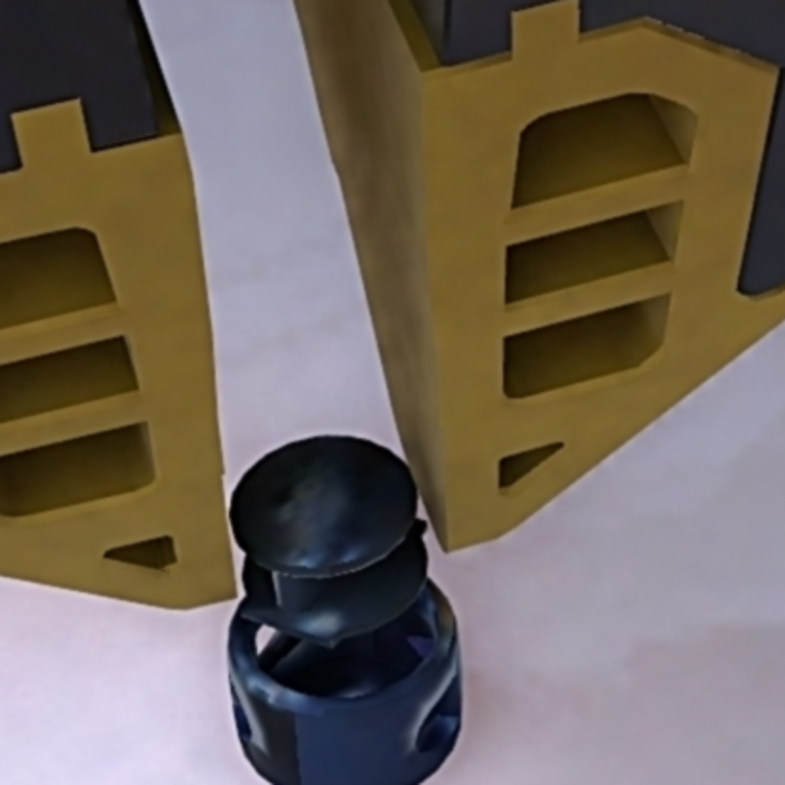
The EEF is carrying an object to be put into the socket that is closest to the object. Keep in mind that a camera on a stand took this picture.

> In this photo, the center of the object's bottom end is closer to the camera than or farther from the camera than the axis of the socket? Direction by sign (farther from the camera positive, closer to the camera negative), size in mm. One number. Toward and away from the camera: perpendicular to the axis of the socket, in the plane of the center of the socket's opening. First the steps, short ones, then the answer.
Leading end at (336, 574), socket at (341, 626)
Gap along the axis ≈ 2.2 mm
Pushed straight in, it lands at (338, 596)
Its miss has a component of 30.4 px farther from the camera
Scale that way ≈ 9.88 px/mm
Offset = 30.4 / 9.88 = 3.1 mm
Final answer: 3.1

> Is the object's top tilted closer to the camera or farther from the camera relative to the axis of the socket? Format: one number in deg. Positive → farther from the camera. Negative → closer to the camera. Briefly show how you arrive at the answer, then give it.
Leading end at (336, 574)
10 mm back along its center line: (317, 470)
If it were straight, that would be at (326, 468)
The difference has a component of 1.2 px closer to the camera
At about 9.72 px/mm, that's 1.2 / 9.72 = 0.1 mm
Its top leans asin(0.1 / 10) = 1° that way, so its leading end points farther from the camera
Final answer: -1

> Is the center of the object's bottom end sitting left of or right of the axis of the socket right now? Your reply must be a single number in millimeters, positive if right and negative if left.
-0.1

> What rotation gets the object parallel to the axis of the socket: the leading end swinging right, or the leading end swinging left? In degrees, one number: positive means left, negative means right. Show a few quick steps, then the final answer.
Leading end at (336, 574)
10 mm back along its center line: (317, 470)
If it were straight, that would be at (326, 468)
The difference has a component of 9.8 px left
At about 14.66 px/mm, that's 9.8 / 14.66 = 0.7 mm
Its top leans asin(0.7 / 10) = 4° that way, so its leading end points right
Final answer: 4
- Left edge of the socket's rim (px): (246, 635)
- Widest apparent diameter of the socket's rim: 188 px
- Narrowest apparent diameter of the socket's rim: 132 px
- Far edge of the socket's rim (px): (335, 561)
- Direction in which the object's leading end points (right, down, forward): [0.11, 0.72, 0.69]
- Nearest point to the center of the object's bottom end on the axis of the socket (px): (339, 604)
